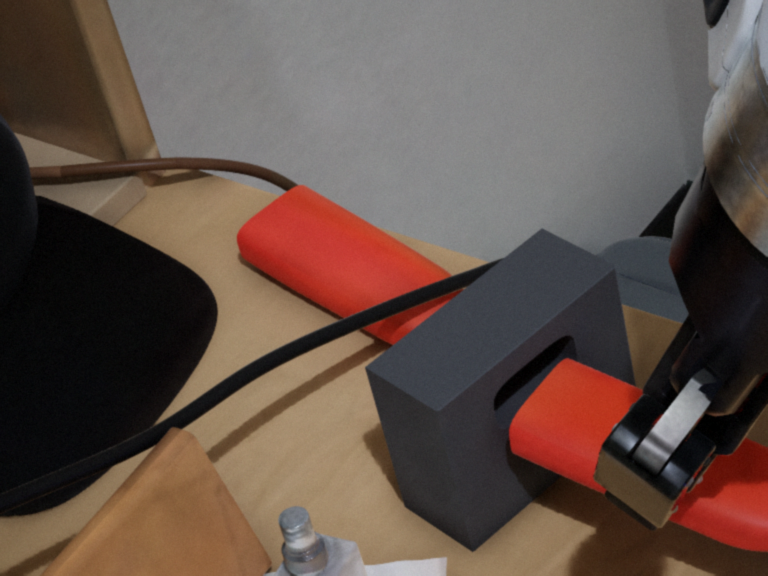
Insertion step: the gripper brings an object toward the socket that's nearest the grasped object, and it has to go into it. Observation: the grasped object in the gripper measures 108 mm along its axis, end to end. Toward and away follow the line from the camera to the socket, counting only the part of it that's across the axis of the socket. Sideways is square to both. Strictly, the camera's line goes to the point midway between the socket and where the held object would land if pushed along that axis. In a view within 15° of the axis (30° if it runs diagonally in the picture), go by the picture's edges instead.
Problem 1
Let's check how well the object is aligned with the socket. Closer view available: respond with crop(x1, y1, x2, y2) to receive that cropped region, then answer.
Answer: crop(308, 116, 768, 576)
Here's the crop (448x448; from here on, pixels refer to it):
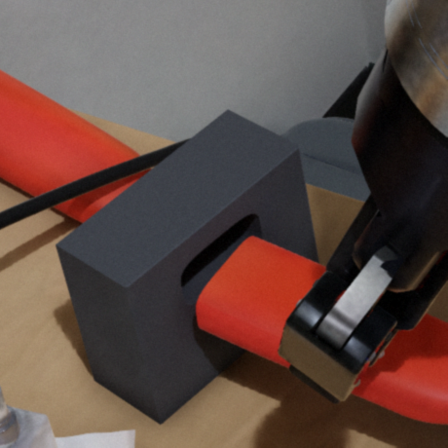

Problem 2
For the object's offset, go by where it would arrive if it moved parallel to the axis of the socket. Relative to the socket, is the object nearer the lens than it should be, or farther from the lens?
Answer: Farther

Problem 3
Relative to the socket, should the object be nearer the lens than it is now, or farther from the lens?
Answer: Nearer

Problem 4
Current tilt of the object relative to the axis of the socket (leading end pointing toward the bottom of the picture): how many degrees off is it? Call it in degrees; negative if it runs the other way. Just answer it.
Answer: 6

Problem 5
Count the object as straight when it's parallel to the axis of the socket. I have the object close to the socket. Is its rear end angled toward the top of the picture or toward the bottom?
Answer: Top

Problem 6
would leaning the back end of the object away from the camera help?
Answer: no
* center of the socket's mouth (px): (222, 259)
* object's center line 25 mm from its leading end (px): (282, 306)
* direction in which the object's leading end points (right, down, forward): [-0.79, -0.33, 0.51]
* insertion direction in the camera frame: [-0.66, -0.38, 0.64]
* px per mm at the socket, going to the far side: 1.6
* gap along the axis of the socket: 4.7 mm
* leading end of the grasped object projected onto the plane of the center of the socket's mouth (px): (217, 276)
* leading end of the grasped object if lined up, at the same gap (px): (231, 264)
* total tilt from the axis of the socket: 11°
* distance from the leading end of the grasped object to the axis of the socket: 7.0 mm
